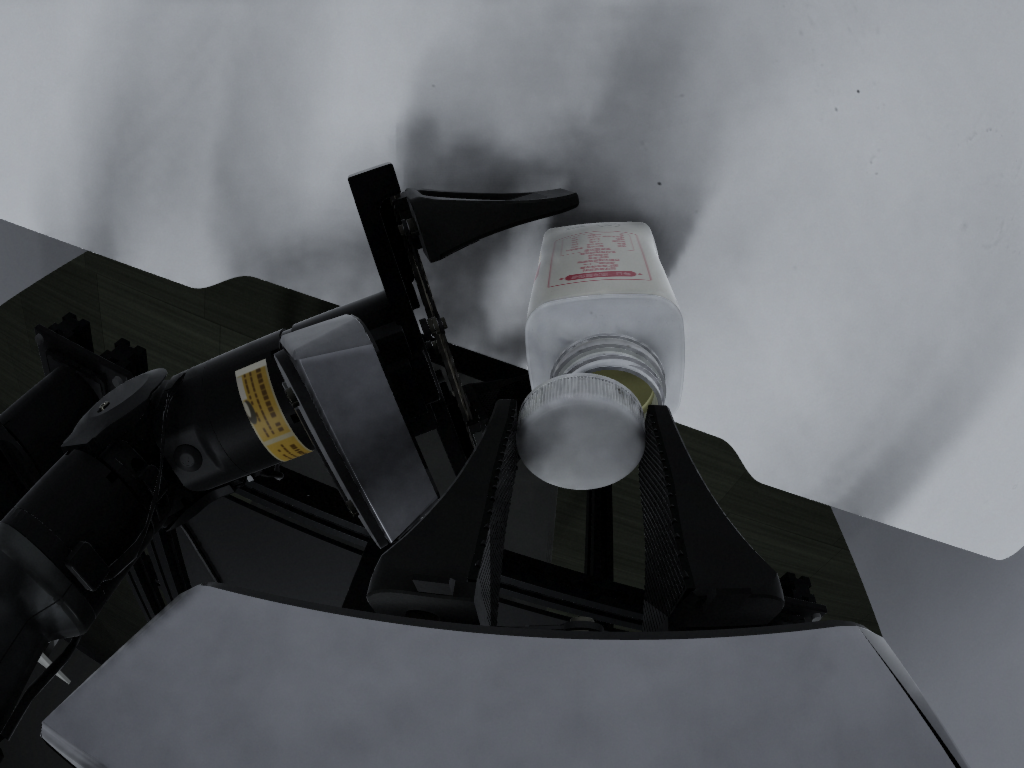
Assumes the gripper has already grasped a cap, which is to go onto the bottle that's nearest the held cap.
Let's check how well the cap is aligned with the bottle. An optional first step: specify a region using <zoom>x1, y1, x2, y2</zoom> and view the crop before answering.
<zoom>410, 230, 740, 560</zoom>
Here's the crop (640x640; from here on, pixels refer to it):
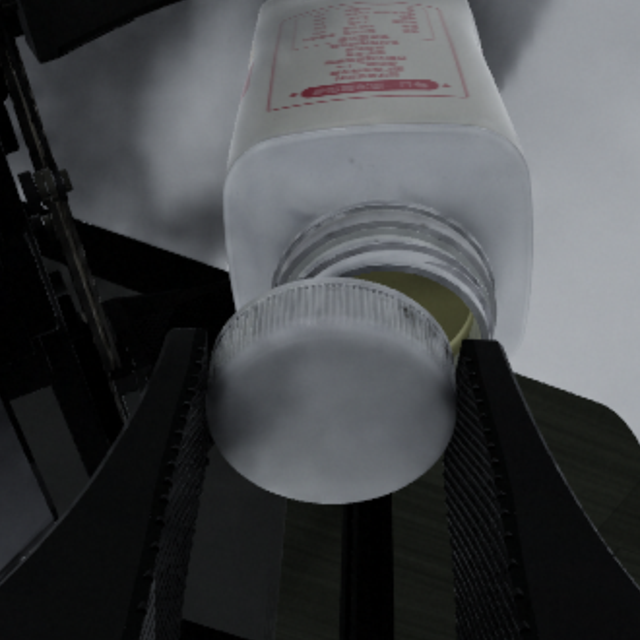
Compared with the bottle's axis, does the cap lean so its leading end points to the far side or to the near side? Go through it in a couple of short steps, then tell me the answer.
Leading end at (332, 375)
10 mm back along its center line: (331, 418)
If it were straight, that would be at (330, 415)
The difference has a component of 3.0 px to the far side
At about 4.95 px/mm, that's 3.0 / 4.95 = 0.6 mm
Its back end leans asin(0.6 / 10) = 3° that way, so its leading end points to the near side
=> near side
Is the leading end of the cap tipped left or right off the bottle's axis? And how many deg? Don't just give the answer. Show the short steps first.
Leading end at (332, 375)
10 mm back along its center line: (331, 418)
If it were straight, that would be at (330, 415)
The difference has a component of 0.6 px right
At about 6.47 px/mm, that's 0.6 / 6.47 = 0.1 mm
Its back end leans asin(0.1 / 10) = 1° that way, so its leading end points left
=> 1° left
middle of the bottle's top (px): (385, 355)
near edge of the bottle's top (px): (386, 263)
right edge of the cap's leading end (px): (454, 373)
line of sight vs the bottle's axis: 37°
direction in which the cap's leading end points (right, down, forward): [0.11, -0.60, 0.79]
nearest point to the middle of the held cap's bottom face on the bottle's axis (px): (386, 375)
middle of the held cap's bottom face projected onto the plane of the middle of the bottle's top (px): (332, 355)
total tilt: 4°
